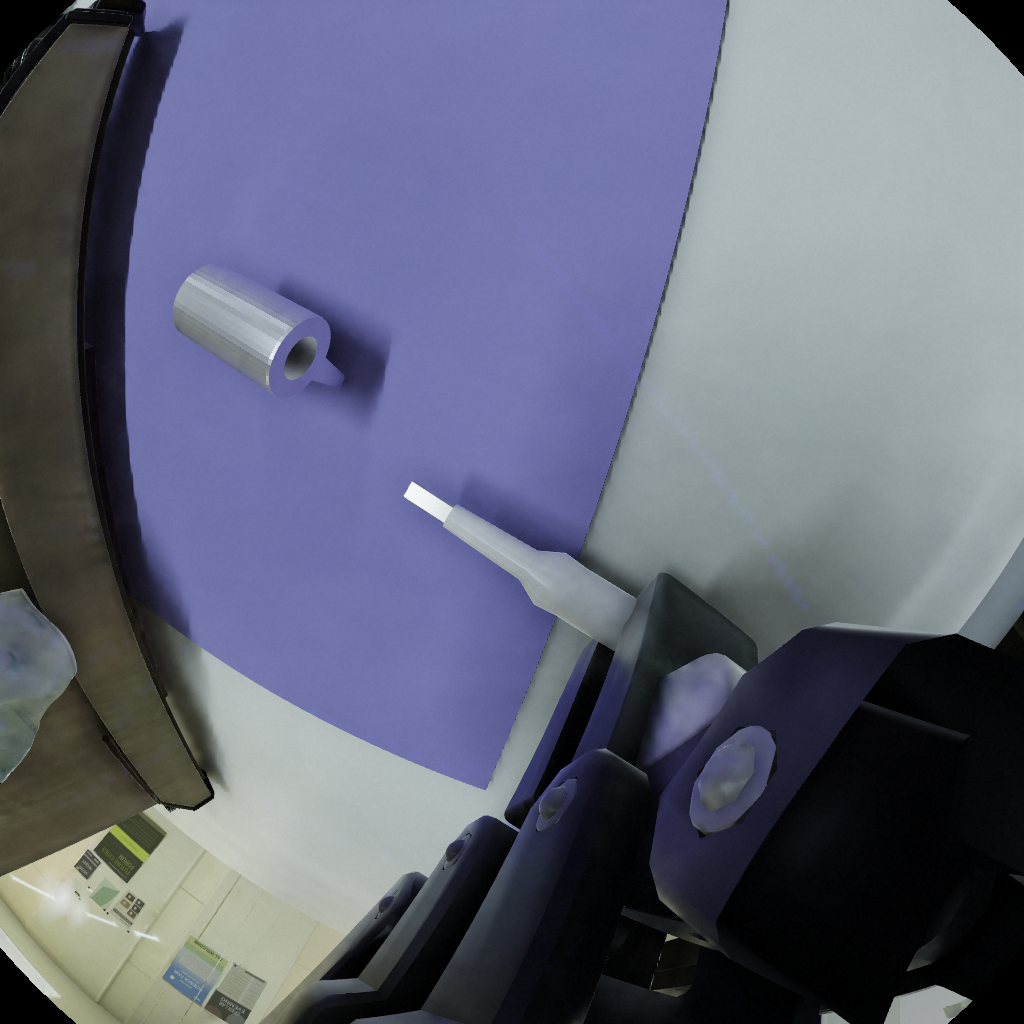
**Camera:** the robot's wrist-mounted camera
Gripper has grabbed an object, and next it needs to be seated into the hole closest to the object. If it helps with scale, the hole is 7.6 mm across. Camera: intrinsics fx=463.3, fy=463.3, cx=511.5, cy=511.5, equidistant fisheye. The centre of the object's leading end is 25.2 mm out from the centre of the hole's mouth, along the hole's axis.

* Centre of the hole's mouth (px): [300, 358]
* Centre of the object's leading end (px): [408, 488]
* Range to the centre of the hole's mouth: 7.7 cm
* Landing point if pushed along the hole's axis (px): [288, 410]

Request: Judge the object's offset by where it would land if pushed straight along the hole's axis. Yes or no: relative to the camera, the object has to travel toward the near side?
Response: Yes

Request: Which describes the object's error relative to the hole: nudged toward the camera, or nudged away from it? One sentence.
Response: It's nudged away from the camera.

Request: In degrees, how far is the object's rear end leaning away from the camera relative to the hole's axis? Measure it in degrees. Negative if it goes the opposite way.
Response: -1
